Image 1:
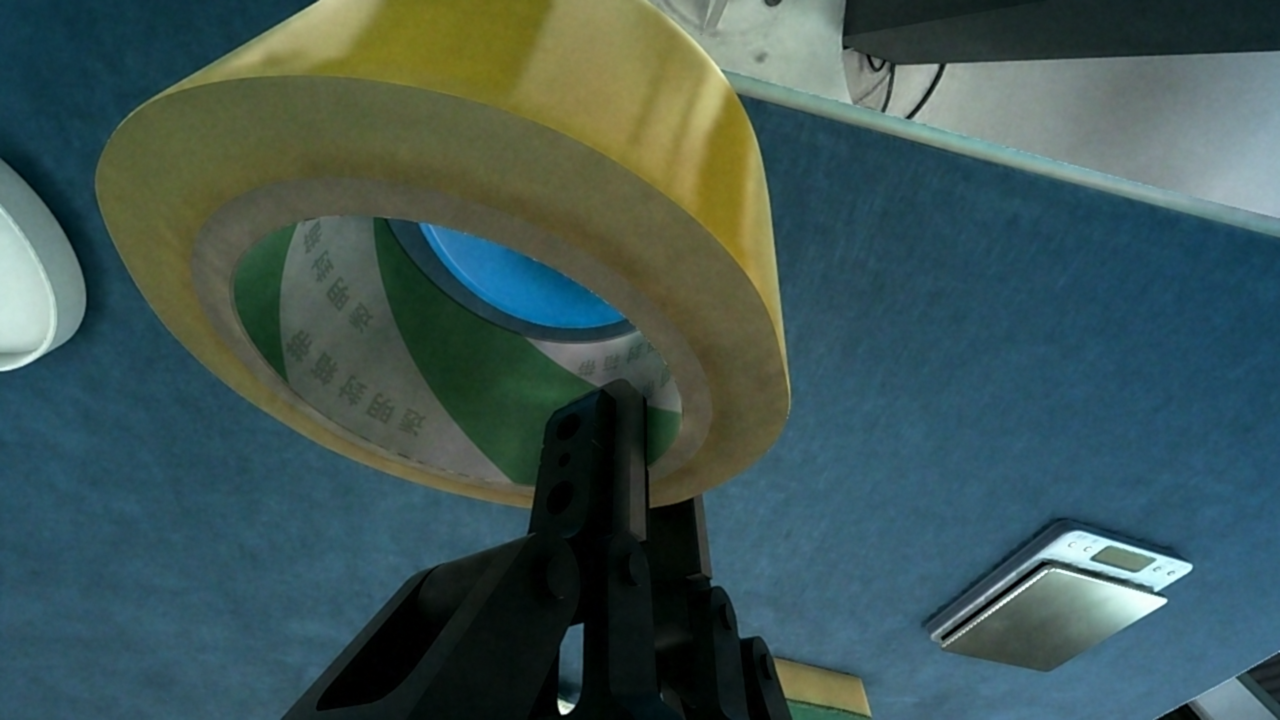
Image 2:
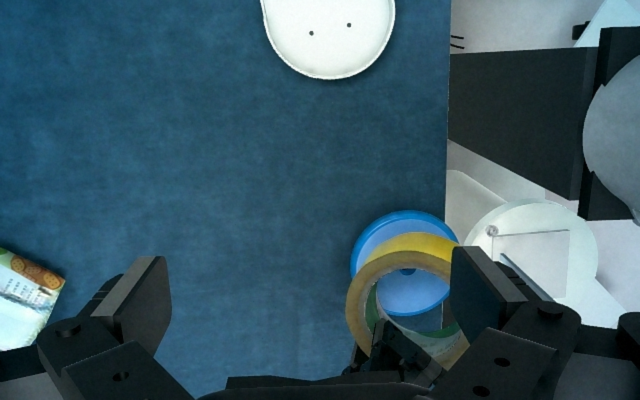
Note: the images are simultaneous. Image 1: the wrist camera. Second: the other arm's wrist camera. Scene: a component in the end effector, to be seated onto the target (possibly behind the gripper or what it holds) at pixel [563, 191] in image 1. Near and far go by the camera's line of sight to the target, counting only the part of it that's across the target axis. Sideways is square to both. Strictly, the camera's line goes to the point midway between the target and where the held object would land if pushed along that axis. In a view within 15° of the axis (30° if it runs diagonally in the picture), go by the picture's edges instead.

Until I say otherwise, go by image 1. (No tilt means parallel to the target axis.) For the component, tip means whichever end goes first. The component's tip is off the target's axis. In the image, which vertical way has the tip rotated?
Up
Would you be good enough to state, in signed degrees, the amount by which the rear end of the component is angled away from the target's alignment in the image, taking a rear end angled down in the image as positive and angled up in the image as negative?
+20°
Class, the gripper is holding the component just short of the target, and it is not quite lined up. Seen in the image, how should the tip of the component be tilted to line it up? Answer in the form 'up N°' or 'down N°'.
down 20°
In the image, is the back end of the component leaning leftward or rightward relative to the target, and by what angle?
Leftward, 8°
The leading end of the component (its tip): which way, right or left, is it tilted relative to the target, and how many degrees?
Right, 8°
